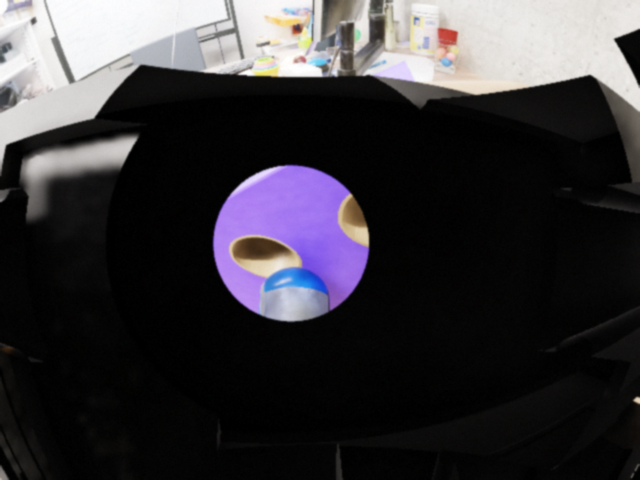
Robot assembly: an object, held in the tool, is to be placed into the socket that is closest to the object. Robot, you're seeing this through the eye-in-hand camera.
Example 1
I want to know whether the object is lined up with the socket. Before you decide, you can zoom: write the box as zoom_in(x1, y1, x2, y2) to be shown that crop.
zoom_in(190, 190, 390, 390)
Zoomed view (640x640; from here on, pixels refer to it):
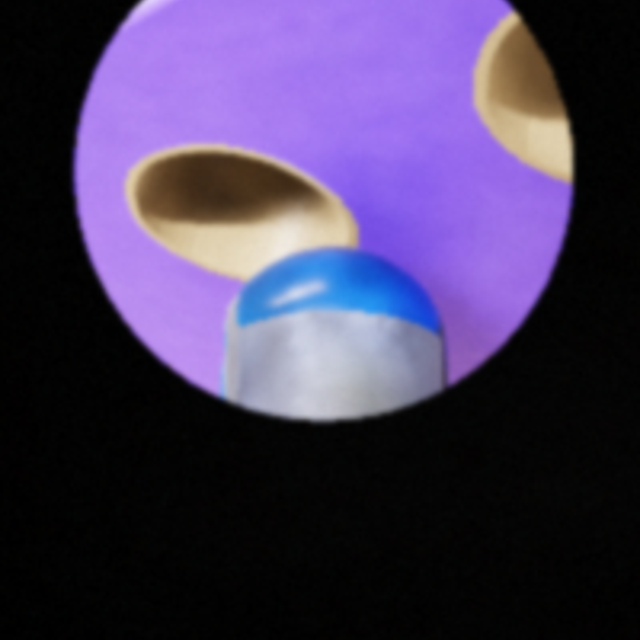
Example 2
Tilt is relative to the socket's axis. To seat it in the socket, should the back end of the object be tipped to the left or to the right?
left
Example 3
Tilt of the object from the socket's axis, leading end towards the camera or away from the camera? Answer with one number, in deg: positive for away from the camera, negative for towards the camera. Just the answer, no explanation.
-0.2
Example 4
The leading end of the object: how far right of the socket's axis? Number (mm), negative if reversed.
16
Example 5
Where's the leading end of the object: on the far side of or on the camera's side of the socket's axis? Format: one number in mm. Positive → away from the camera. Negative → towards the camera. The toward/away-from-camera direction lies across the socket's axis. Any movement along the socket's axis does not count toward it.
1
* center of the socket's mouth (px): (240, 221)
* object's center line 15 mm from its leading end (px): (333, 352)
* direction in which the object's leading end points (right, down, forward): [-0.05, -0.82, 0.57]
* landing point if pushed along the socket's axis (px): (335, 248)
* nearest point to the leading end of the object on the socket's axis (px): (235, 236)
